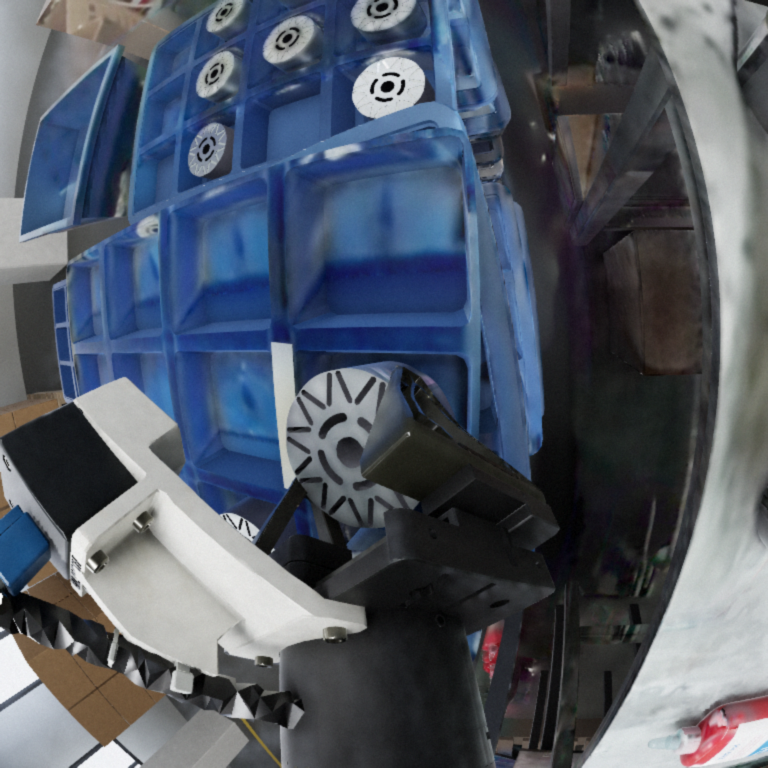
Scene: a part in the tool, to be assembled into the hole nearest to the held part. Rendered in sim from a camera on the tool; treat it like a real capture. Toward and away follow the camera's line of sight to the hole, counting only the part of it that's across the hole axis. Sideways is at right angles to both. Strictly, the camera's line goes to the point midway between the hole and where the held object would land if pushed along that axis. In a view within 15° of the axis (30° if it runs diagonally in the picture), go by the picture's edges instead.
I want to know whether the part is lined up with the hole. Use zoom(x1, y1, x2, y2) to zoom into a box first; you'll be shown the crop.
zoom(250, 250, 610, 610)
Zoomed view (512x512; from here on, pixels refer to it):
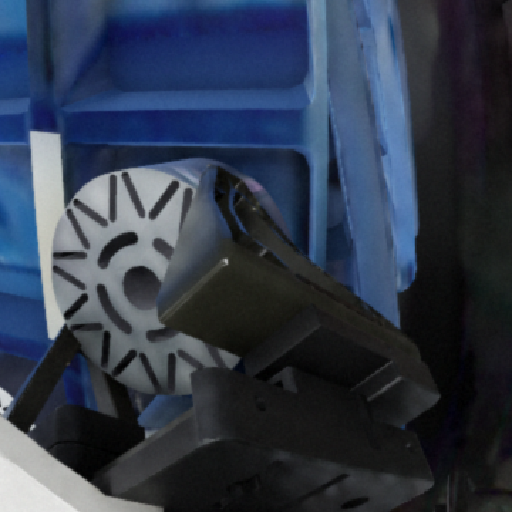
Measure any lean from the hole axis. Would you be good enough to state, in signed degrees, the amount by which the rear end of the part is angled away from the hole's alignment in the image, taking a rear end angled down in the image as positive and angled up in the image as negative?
-6°
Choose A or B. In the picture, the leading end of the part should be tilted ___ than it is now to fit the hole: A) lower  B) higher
B
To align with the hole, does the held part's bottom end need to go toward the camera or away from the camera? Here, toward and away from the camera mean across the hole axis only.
away
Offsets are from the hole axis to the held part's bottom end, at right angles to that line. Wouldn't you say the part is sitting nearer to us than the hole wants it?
Yes
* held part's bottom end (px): [198, 257]
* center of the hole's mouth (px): [180, 267]
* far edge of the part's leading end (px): [138, 309]
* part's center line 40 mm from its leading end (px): [143, 287]
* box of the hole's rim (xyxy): [58, 141, 317, 393]
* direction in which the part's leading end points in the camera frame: [0.45, -0.13, 0.89]
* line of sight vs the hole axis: 32 deg
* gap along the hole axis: 8 mm
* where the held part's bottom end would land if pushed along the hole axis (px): [206, 251]
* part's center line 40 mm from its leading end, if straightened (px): [151, 299]
